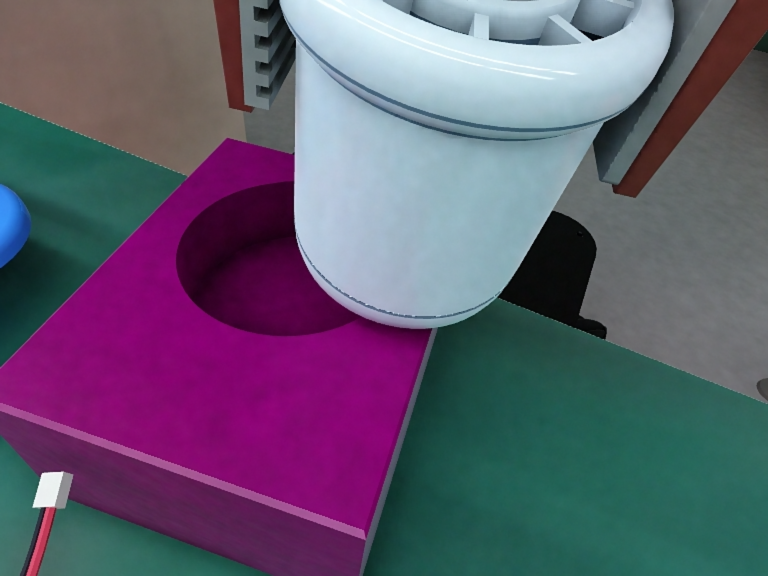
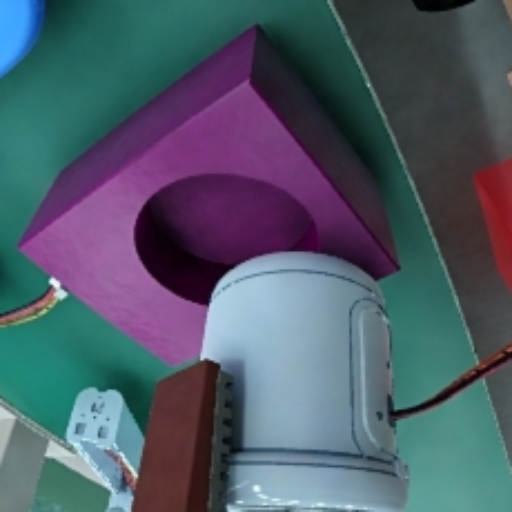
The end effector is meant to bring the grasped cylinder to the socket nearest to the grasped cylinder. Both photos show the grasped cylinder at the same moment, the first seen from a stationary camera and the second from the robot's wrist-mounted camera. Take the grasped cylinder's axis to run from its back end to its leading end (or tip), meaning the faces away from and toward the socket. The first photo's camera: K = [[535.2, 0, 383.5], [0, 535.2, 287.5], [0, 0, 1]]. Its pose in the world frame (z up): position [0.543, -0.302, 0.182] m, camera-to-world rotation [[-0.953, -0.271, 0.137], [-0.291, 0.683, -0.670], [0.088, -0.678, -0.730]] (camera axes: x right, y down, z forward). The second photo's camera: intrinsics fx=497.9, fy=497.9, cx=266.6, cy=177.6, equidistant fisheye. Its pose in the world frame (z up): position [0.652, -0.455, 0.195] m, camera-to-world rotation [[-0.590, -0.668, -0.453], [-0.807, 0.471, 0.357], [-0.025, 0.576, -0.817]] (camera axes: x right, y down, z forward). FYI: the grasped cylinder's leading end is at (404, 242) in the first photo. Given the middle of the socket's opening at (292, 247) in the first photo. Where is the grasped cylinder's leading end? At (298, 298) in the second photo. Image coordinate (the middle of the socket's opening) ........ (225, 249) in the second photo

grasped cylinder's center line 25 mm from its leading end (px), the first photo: (426, 161)
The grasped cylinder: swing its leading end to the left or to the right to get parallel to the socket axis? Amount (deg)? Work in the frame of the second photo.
left, 2 degrees
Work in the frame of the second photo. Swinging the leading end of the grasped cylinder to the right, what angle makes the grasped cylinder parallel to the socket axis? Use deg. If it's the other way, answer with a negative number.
-2
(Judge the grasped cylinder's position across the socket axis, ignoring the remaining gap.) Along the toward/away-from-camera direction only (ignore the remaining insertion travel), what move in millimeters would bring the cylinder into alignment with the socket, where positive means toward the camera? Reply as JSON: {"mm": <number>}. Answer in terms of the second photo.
{"mm": 15.0}
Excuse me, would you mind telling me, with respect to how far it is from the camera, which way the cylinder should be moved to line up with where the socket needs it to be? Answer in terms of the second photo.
Nearer the camera
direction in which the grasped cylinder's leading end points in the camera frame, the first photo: [-0.14, 0.56, 0.82]
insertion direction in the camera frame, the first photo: [-0.09, 0.68, 0.73]
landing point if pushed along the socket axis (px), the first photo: (402, 255)
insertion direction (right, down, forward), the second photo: [0.03, -0.58, 0.82]
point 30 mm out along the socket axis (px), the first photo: (287, 135)
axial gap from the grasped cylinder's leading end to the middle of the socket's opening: 4.1 mm
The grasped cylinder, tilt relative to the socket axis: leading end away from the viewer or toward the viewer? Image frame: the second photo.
toward
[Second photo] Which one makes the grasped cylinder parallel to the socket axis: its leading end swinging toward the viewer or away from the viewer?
away
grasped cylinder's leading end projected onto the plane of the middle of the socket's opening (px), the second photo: (297, 288)
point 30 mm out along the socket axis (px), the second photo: (214, 335)
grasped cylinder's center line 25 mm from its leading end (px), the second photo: (295, 376)
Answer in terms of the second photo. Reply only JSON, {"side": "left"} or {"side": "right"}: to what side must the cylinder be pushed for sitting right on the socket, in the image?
{"side": "left"}
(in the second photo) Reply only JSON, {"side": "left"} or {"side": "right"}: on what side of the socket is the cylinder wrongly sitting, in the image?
{"side": "right"}
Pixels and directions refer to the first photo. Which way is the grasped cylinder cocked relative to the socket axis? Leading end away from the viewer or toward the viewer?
away
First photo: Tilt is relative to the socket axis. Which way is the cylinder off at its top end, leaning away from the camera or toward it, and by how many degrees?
Toward the camera, 8°
